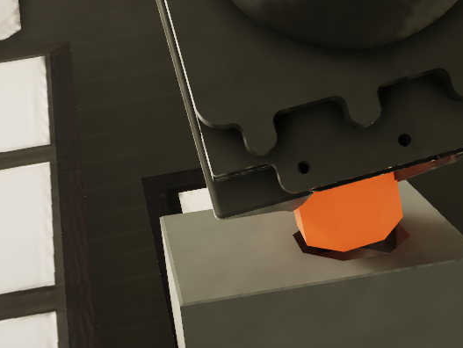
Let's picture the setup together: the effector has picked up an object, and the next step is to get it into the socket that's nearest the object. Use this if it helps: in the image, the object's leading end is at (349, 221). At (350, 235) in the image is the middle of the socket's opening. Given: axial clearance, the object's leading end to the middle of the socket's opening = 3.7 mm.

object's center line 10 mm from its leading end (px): (343, 193)
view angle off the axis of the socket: 66 degrees
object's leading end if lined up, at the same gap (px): (349, 223)
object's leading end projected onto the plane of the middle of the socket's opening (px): (350, 233)

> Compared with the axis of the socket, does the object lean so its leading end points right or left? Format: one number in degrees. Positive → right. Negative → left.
7

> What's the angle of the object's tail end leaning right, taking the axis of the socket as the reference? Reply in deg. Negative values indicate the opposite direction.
-7

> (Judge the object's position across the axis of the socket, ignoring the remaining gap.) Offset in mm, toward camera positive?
-1.5 mm

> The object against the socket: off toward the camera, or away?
away

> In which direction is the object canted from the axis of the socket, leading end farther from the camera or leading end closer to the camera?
farther
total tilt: 11 degrees
